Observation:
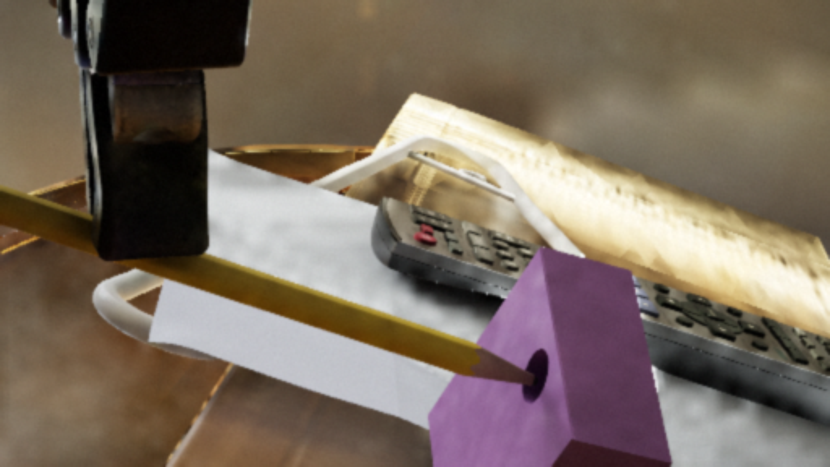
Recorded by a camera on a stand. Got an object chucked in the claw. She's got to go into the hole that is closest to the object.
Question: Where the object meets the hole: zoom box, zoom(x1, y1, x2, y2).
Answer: zoom(440, 280, 610, 450)
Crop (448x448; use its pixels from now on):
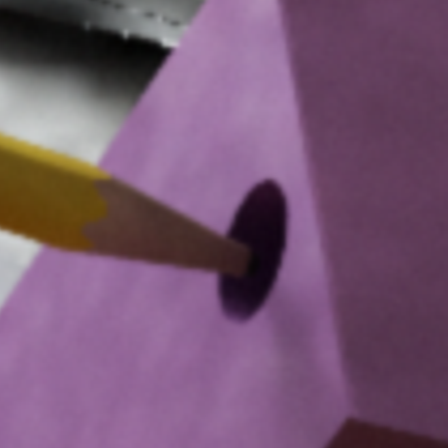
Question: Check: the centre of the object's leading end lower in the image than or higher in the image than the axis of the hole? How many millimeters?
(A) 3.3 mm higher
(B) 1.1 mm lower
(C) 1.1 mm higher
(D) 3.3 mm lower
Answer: B
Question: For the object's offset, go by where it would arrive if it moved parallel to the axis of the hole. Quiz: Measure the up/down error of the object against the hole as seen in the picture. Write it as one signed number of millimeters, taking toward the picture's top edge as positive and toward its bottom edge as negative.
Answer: -1.1 mm
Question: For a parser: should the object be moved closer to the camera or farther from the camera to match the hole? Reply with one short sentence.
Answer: It should be moved farther from the camera.
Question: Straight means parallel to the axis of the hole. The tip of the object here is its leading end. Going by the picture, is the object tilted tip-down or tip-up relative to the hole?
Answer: tip-down
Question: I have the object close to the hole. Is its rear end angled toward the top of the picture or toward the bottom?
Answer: Top
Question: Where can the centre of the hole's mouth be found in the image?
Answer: x=253, y=252
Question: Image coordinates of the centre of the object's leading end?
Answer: x=259, y=267
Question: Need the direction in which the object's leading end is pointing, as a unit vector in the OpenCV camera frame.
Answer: [0.89, 0.31, 0.35]
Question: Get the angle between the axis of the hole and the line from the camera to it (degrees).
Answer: 66 degrees
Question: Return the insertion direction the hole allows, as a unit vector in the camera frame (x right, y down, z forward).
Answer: [0.91, 0.24, 0.34]
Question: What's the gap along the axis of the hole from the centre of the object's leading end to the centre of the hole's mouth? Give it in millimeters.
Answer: 1.4 mm
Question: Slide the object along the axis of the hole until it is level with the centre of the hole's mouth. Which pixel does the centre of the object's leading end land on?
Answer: x=275, y=271
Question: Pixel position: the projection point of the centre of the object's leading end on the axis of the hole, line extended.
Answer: x=237, y=248
